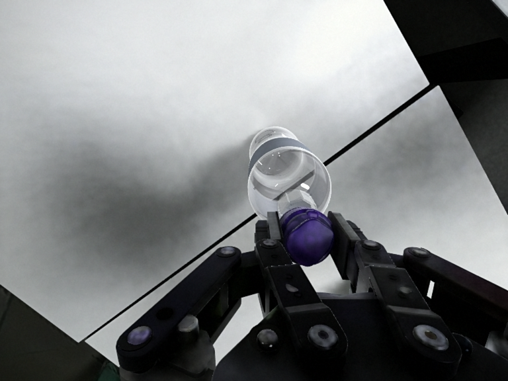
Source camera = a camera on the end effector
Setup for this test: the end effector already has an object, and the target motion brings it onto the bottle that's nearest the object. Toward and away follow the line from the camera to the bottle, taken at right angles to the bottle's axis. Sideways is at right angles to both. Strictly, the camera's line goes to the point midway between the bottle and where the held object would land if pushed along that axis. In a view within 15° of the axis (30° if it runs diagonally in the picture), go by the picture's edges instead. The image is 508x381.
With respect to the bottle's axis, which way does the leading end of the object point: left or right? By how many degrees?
left, 6°
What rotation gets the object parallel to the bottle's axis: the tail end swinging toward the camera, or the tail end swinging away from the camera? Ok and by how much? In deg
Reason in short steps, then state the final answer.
If it were straight, the object would be seen about 30° from end-on
It's seen about 13° from end-on
Its tail end leans 30 - 13 = 17° toward the camera, so its leading end points away from the camera
Answer: away, 17°
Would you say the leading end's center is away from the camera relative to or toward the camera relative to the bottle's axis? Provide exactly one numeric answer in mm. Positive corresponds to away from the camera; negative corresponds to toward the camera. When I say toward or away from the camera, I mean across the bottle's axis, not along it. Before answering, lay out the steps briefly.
Leading end at (301, 233), bottle at (299, 216)
Gap along the axis ≈ 21.5 mm
Pushed straight on, it lands at (296, 218)
Its miss has a component of 0.2 px away from the camera
Scale that way ≈ 1.33 px/mm
Offset = 0.2 / 1.33 = 0.2 mm
Answer: 0.2
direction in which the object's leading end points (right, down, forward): [0.01, 0.00, 1.00]
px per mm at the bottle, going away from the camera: 1.3
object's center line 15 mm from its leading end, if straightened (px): (306, 246)
